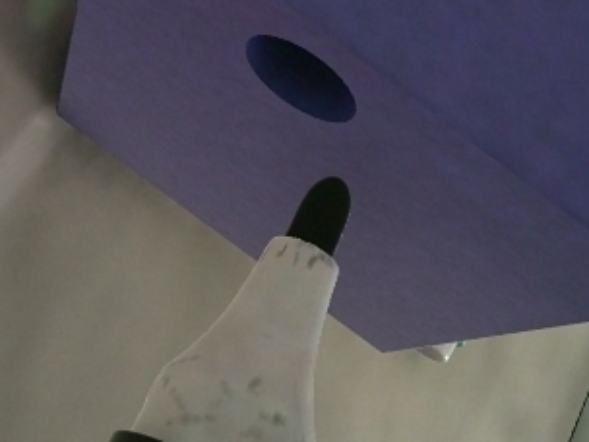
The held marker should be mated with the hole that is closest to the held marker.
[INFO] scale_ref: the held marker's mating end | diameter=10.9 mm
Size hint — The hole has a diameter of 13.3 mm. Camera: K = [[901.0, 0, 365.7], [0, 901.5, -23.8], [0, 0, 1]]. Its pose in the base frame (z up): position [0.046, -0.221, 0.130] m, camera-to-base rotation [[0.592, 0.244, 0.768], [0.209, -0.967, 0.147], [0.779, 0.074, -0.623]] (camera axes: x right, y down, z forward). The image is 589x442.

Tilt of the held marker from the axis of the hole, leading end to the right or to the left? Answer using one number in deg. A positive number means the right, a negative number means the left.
-7
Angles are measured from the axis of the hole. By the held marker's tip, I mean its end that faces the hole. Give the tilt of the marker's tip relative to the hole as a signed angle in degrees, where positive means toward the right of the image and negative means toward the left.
-7°
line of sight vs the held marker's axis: 66°
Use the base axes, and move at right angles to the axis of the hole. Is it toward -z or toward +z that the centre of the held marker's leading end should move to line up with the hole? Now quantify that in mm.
9.3 mm -z
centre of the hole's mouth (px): [299, 80]
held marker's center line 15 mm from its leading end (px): [269, 335]
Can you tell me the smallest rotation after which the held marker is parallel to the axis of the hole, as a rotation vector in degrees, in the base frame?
[7, -4, -2]
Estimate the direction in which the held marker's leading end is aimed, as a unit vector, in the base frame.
[0.49, 0.86, -0.14]
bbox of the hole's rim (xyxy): [245, 34, 356, 122]
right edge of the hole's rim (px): [354, 117]
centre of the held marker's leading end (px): [338, 178]
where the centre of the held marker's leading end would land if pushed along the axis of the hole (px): [381, 111]
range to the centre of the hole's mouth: 9.2 cm
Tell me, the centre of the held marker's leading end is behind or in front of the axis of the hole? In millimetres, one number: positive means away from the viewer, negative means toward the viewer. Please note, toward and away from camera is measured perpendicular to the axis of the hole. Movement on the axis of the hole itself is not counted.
-4.7
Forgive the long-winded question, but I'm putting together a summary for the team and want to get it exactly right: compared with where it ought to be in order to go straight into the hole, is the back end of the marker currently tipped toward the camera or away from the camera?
Toward
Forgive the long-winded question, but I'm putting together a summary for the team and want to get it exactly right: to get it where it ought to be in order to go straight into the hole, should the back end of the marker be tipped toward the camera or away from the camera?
Away
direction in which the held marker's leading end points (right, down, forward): [0.36, -0.72, 0.59]
